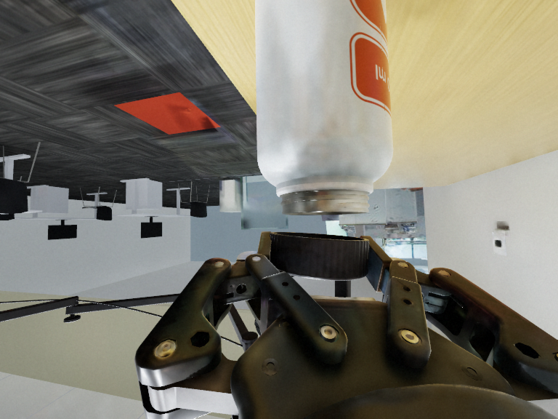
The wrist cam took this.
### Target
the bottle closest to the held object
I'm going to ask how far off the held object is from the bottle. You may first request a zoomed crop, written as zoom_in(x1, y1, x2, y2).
zoom_in(210, 160, 400, 350)
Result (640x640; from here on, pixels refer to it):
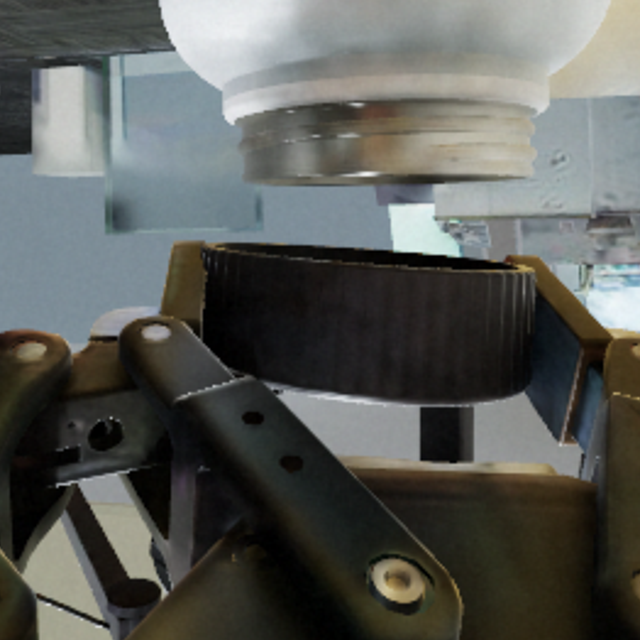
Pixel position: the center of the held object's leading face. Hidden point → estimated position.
x=362, y=254
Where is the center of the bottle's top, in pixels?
x=382, y=181
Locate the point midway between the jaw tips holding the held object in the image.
x=346, y=274
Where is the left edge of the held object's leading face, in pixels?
x=204, y=242
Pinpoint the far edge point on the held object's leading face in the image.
x=363, y=247
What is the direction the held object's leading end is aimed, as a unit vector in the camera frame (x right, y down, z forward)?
[0.07, -1.00, 0.05]
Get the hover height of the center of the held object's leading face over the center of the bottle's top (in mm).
15.1 mm
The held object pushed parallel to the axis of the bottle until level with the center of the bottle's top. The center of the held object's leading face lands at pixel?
x=360, y=182
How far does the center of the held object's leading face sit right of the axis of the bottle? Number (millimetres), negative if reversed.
-4.5
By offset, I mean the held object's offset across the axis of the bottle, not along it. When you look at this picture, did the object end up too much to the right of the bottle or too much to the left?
left
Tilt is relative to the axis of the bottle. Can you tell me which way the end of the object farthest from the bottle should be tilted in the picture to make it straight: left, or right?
Right
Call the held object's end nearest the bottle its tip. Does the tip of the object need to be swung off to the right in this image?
No.
